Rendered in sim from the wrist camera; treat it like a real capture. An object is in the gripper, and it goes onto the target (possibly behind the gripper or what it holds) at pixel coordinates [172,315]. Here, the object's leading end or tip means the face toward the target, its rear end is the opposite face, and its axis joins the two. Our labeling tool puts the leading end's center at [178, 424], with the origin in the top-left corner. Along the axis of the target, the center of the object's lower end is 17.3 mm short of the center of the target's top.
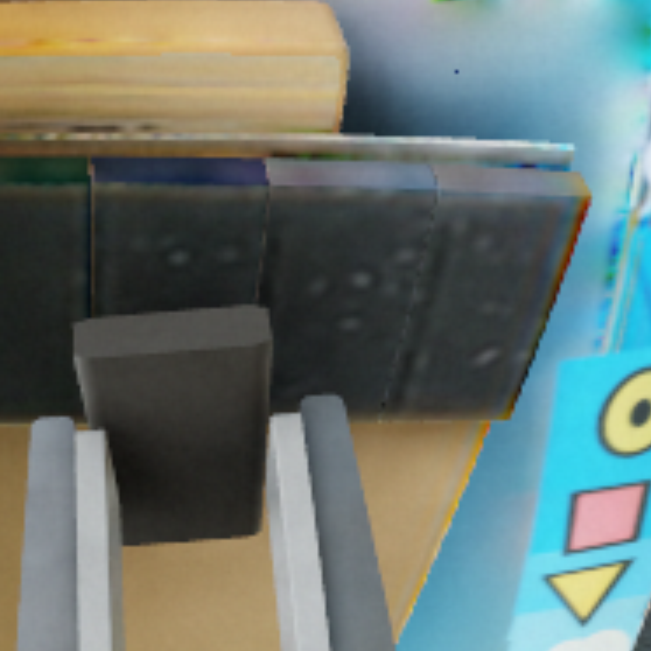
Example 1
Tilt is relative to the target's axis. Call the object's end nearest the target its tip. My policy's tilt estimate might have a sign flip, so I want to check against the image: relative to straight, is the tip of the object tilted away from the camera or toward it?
The tip is tilted toward the camera.
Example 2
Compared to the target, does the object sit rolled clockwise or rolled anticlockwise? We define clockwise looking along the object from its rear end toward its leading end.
anticlockwise
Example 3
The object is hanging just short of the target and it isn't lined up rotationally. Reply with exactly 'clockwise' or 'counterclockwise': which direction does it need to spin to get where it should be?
clockwise
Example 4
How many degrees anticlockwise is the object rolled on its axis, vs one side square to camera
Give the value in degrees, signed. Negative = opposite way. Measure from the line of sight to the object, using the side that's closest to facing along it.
0
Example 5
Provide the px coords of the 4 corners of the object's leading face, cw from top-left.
[72, 318], [266, 302], [257, 503], [112, 514]
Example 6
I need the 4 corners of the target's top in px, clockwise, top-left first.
[89, 180], [272, 180], [239, 425], [90, 426]
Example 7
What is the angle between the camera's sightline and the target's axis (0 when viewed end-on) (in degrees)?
44
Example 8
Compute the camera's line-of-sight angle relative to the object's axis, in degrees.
59
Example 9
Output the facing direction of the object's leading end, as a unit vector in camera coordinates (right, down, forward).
[-0.02, -0.83, 0.56]
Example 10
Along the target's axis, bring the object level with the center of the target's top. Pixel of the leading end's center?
[169, 315]
